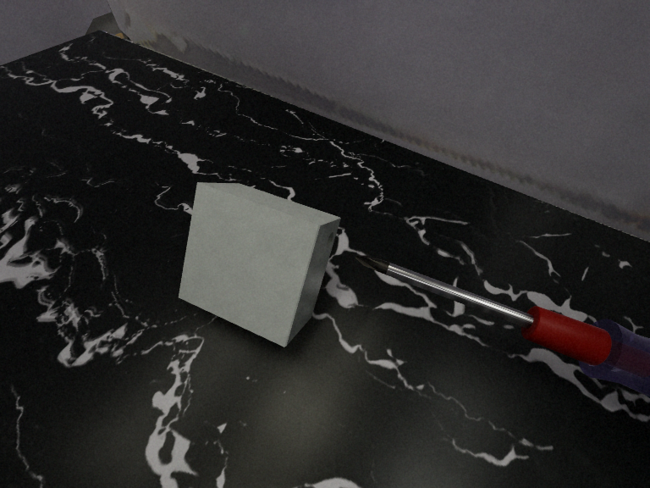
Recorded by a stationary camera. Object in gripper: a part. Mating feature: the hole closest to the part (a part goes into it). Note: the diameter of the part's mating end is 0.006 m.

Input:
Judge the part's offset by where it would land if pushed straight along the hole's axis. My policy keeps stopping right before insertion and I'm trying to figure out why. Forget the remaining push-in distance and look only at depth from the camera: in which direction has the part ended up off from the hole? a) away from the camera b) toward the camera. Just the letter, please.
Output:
a
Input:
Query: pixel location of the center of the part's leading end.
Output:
(356, 256)
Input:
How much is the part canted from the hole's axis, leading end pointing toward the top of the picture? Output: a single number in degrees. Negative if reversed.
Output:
+1
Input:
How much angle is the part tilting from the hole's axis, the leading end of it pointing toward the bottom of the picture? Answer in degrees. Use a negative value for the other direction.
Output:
-1
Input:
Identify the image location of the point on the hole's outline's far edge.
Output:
(331, 240)
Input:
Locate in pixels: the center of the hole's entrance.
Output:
(330, 240)
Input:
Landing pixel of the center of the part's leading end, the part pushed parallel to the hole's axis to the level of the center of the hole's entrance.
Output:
(329, 247)
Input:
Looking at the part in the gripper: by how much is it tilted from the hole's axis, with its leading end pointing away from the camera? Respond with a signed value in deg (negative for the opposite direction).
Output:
+1
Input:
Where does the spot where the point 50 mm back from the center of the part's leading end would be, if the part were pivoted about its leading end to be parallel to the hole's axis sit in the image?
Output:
(462, 295)
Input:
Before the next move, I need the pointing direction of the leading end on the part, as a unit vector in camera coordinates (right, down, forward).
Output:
[-0.91, -0.34, 0.25]
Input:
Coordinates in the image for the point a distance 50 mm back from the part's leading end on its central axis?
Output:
(462, 296)
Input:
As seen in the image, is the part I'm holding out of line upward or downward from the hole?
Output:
downward
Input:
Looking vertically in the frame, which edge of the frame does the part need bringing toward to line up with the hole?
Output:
The top edge
